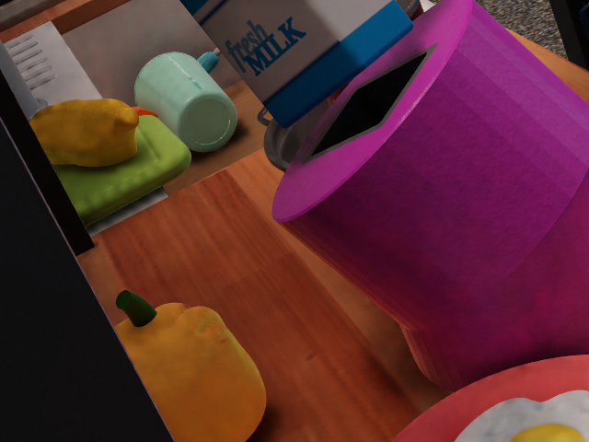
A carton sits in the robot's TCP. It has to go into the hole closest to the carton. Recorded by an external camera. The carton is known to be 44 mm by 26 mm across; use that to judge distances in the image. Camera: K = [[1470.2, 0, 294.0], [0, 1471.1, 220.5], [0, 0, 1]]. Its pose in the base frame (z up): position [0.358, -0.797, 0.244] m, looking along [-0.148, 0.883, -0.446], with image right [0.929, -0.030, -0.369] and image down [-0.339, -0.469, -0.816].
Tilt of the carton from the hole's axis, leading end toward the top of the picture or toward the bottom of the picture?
Down

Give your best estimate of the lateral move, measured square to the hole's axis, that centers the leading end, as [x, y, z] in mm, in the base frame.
[-1.4, -2.0, -0.5]

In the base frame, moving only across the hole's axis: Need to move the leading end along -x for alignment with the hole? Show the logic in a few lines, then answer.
Move toward the bottom of the picture ≈ 2.0 mm, along [-0.88, -0.25, -0.41]
Move to the far side ≈ -1.6 mm, along [-0.17, 0.96, -0.21]
x: 2.0 × -0.88 + -1.6 × -0.17 = -1.5 mm
So: Yes

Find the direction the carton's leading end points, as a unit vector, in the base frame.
[0.31, -0.32, -0.90]

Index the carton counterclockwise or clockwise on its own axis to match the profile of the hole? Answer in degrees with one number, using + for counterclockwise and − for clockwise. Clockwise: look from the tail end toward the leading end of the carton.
-13

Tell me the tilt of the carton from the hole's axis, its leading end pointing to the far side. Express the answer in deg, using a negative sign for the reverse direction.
-10

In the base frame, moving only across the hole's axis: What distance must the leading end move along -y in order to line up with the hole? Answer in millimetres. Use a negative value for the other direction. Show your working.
Move toward the bottom of the picture ≈ 2.0 mm, along [-0.88, -0.25, -0.41]
Move to the far side ≈ -1.6 mm, along [-0.17, 0.96, -0.21]
y: 2.0 × -0.25 + -1.6 × 0.96 = -2.0 mm
So: 2.0
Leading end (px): [348, 80]
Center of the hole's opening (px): [367, 105]
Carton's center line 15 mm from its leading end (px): [315, 38]
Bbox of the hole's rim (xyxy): [309, 50, 429, 157]
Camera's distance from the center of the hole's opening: 41.8 cm
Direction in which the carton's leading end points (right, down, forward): [0.62, 0.78, 0.07]
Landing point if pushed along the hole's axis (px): [370, 99]
